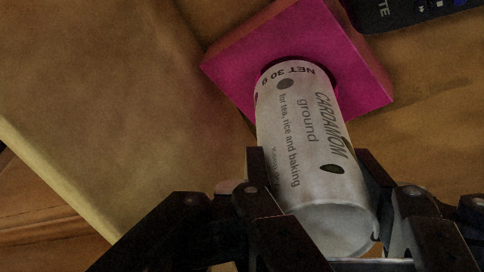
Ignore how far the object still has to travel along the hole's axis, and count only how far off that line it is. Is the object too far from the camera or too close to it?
Too close to the camera, by 5.8 mm.
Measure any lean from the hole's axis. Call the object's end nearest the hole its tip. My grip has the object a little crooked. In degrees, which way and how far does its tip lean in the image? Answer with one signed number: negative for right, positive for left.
13°
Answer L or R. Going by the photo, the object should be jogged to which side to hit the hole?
R
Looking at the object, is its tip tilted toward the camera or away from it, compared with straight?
away
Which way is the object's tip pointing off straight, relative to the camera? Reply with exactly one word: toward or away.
away
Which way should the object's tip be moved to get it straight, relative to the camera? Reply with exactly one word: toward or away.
toward
